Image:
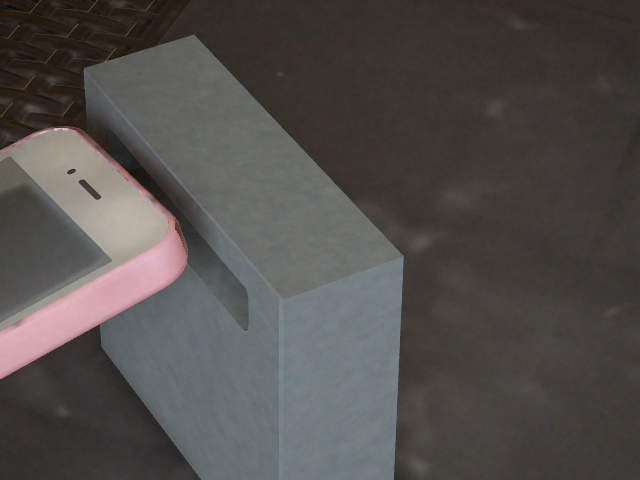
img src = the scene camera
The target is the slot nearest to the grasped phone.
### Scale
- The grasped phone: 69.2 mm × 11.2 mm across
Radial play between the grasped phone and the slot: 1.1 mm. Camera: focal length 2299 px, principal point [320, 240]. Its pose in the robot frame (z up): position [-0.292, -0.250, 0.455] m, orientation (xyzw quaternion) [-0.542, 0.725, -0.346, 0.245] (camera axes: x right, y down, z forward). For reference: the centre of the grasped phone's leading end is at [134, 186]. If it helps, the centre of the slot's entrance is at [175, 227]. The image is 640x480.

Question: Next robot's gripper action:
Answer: Tilt the grasped phone's tail end 10° toward the top of the picture and 7° toward the viewer, pivoting on its leading end. Roll it 10° clockwise, as seen from its tail end. Shift the grasped phone 12.0 mm toward the bottom of the picture and 8.7 mm away from the viewer. Then guide it straight in.
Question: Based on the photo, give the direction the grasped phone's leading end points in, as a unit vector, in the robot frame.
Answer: [0.24, -0.95, 0.21]
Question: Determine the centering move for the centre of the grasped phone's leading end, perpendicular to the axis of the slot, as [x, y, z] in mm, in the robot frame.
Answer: [-1.5, -0.4, -14.7]
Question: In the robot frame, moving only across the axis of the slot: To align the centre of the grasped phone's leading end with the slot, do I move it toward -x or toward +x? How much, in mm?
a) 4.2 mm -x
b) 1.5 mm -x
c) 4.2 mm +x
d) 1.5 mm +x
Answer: b
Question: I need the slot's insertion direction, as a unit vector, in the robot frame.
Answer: [0.22, -0.97, 0.00]
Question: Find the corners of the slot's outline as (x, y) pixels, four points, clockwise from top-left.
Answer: [107, 125], [248, 291], [248, 336], [110, 169]
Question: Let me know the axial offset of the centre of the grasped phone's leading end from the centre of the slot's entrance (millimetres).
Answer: 9.5
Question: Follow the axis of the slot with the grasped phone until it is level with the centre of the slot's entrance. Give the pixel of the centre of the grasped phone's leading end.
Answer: [171, 174]
